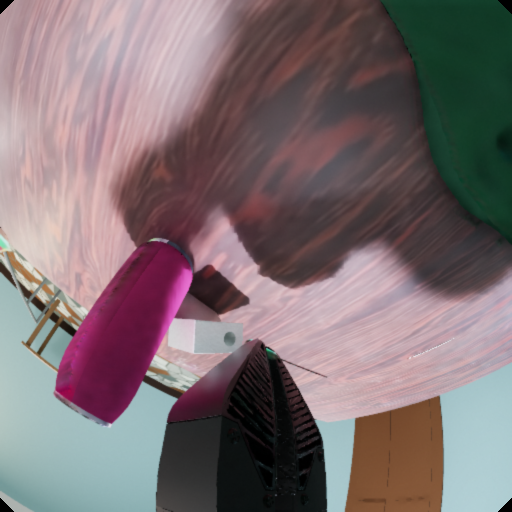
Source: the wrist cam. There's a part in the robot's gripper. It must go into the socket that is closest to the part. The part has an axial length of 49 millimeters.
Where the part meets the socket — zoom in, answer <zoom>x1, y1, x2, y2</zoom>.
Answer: <zoom>180, 270, 330, 420</zoom>
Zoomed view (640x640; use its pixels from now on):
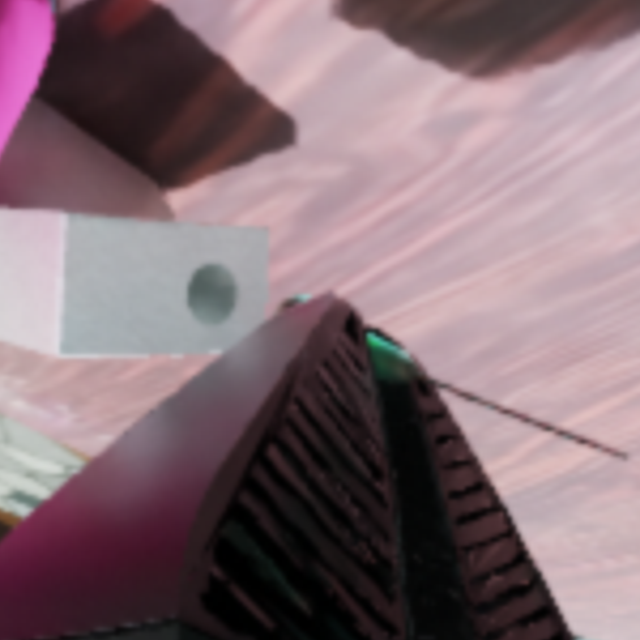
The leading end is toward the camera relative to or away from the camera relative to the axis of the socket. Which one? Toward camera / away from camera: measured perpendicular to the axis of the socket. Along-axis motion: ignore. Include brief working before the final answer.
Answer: Leading end at [295, 320], socket at [212, 294]
Gap along the axis ≈ 22.8 mm
Pushed straight in, it lands at [181, 306]
Its miss has a component of 29.3 px toward the camera
Scale that way ≈ 5.85 px/mm
Offset = 29.3 / 5.85 = 5.0 mm
So: Toward
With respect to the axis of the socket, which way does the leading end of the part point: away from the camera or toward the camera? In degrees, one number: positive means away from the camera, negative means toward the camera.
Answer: 6
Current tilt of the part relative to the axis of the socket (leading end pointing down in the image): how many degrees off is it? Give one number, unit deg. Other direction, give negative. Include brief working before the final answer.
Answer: Leading end at [295, 320]
30 mm back along its center line: [470, 397]
If it were straight, that would be at [499, 340]
The difference has a component of 58.5 px down in the image
At about 9.99 px/mm, that's 58.5 / 9.99 = 5.9 mm
Its back end leans asin(5.9 / 30) = 11° that way, so its leading end points up in the image
So: -11
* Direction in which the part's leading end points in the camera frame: [-0.58, 0.03, 0.81]
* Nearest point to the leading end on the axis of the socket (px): [327, 306]
